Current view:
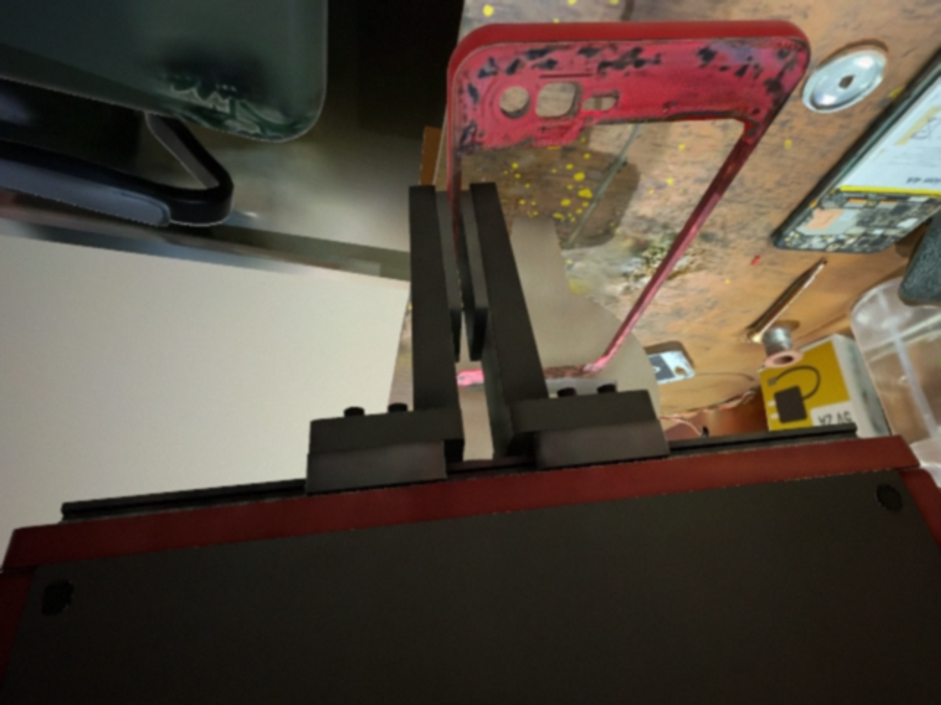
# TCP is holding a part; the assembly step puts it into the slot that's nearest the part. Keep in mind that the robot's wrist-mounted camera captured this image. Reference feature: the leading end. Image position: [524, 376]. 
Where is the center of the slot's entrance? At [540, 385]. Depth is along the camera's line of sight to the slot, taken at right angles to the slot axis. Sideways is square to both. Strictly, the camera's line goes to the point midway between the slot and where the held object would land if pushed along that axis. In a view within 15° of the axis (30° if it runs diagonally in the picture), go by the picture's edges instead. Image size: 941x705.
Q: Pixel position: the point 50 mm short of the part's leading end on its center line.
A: [543, 321]

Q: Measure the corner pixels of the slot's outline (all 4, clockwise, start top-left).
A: [462, 374], [617, 379], [619, 396], [462, 390]

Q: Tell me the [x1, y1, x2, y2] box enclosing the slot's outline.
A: [462, 374, 619, 396]

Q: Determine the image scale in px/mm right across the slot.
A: 2.0

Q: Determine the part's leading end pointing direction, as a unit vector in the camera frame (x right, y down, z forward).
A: [-0.05, 0.47, 0.88]

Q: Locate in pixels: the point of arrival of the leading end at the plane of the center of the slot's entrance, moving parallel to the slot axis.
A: [521, 385]

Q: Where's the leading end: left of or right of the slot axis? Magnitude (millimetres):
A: Left, 8.8 mm

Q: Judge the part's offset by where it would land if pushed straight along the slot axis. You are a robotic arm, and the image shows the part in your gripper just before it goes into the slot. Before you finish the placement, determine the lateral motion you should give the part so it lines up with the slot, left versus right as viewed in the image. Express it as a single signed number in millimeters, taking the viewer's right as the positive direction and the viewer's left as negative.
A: +8.8 mm

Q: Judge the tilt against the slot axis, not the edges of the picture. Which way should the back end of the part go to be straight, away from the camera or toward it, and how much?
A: Toward the camera, 2 degrees.

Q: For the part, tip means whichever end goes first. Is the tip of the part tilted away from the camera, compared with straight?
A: No

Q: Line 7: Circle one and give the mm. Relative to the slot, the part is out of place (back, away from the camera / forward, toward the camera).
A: Forward, toward the camera, 4.0 mm

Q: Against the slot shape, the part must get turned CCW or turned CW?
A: CW

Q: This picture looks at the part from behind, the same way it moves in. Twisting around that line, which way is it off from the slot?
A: Counterclockwise.
